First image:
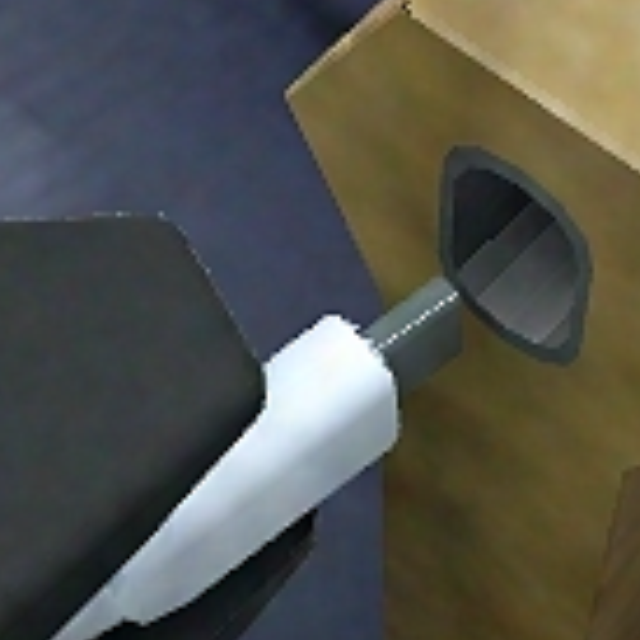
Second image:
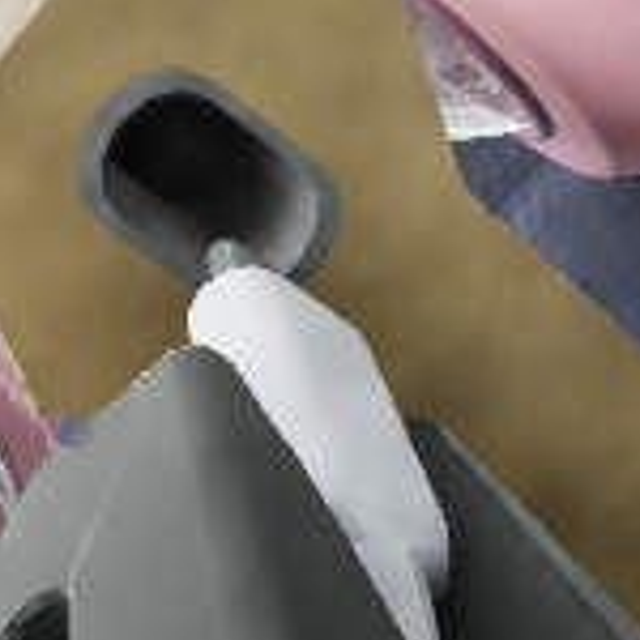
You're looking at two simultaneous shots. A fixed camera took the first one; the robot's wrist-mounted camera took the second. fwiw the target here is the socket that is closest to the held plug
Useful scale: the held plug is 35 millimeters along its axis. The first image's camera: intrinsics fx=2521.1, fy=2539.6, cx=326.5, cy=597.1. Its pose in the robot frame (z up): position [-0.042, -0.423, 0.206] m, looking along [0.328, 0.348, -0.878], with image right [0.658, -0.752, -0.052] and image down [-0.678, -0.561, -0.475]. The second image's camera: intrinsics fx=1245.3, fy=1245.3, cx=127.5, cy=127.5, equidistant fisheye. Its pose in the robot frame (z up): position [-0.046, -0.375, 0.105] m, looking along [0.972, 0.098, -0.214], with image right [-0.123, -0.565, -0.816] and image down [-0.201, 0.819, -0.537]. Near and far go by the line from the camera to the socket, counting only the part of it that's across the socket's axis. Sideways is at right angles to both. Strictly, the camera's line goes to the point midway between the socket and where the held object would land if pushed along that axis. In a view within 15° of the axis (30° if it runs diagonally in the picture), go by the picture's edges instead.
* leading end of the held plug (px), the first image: (449, 315)
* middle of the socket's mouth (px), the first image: (512, 259)
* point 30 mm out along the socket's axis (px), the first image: (175, 599)
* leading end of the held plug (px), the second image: (260, 281)
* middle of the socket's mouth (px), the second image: (211, 193)
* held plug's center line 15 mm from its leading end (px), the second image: (308, 421)
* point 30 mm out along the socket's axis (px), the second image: (348, 378)
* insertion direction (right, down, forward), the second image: [-0.12, -0.20, 0.97]
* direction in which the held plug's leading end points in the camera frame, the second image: [-0.08, -0.39, 0.92]
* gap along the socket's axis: 2.9 mm
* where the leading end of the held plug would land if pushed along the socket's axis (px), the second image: (250, 267)
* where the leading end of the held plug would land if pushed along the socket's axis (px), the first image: (478, 286)
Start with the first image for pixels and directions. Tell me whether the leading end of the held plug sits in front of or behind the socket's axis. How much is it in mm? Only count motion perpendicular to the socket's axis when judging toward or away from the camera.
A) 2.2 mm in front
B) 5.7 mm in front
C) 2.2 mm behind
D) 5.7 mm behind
D
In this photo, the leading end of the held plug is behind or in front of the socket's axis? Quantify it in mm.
5.7 mm behind
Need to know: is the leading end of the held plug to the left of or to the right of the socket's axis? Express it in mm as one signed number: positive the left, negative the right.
+0.3
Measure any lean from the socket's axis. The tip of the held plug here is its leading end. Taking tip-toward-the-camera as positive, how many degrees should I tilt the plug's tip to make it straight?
-8 degrees
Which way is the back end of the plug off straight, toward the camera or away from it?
Away from the camera, by 8°.
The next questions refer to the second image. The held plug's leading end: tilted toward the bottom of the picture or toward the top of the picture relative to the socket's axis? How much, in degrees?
11 deg up
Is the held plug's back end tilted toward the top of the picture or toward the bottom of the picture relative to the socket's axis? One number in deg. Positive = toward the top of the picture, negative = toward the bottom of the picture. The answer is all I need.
-11
